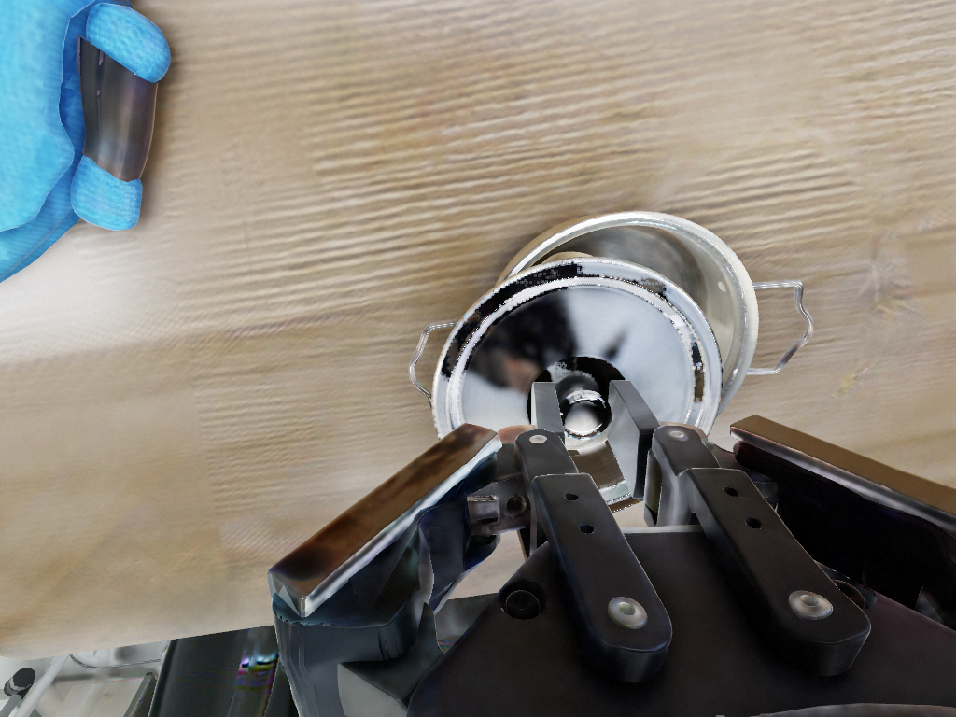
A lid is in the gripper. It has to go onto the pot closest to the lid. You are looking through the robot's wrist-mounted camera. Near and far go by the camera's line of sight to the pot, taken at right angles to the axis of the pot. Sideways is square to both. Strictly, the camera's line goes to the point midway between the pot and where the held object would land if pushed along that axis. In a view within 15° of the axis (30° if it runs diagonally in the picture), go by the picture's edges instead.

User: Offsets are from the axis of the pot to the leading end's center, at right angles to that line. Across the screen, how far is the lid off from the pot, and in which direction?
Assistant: 19.0 mm to the left

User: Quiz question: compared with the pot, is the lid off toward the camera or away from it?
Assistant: Away from it

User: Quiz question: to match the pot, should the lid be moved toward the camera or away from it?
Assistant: Toward it

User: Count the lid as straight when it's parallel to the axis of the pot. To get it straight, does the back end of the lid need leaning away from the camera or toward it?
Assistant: Away from the camera

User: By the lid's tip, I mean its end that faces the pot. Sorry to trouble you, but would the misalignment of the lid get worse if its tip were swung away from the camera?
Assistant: Yes
